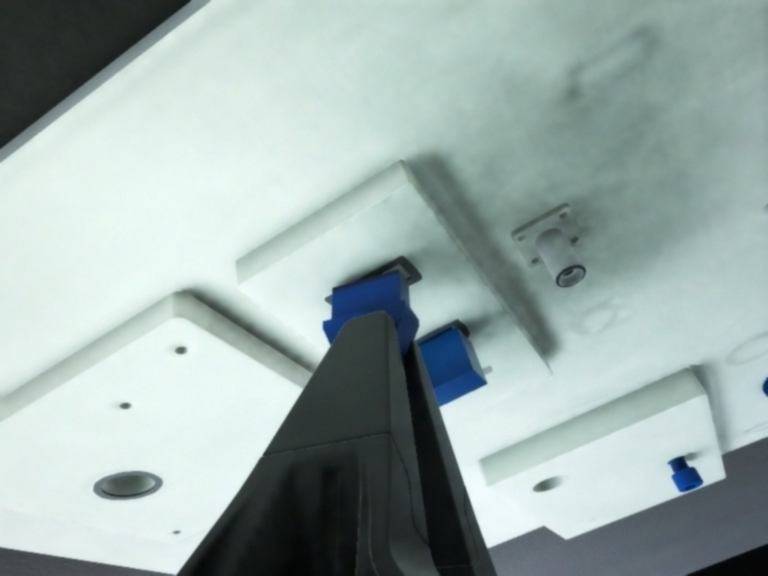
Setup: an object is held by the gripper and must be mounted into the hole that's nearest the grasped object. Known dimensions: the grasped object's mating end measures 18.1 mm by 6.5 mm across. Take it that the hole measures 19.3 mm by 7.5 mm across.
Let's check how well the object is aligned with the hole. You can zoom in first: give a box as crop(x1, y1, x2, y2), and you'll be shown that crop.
crop(290, 220, 430, 360)
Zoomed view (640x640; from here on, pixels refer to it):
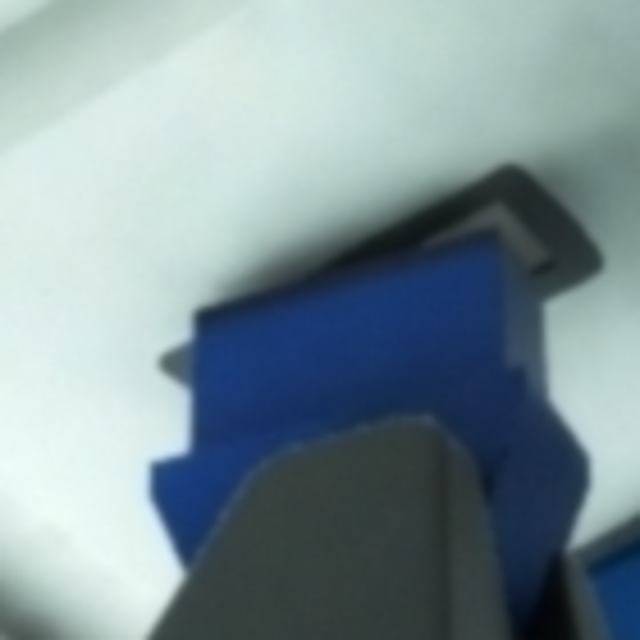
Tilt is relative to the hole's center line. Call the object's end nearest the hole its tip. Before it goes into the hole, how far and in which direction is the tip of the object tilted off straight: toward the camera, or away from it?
3° toward the camera
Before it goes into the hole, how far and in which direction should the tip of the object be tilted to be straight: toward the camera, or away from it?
3° away from the camera
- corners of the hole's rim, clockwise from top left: (211, 360), (500, 198), (561, 265), (280, 419)
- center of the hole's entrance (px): (387, 312)
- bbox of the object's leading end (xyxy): [192, 224, 542, 370]
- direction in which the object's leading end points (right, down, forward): [-0.03, -0.81, 0.58]
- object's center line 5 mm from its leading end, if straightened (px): (386, 369)
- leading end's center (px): (367, 300)
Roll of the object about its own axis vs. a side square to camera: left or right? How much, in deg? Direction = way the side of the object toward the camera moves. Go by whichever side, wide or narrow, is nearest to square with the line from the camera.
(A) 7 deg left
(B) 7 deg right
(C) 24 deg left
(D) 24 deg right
C
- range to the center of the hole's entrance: 15.3 cm
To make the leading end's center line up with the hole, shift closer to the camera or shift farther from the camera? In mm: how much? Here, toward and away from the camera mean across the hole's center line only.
5.5 mm farther
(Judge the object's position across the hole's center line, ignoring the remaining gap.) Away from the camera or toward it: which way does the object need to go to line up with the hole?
away
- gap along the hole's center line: 3.2 mm
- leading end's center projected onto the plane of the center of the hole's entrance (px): (355, 257)
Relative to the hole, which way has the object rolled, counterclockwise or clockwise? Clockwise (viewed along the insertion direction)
clockwise
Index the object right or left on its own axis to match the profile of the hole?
left
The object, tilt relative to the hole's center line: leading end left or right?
right
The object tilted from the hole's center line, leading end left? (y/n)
no
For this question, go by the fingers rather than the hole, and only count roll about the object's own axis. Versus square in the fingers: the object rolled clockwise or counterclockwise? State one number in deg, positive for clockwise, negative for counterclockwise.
+5
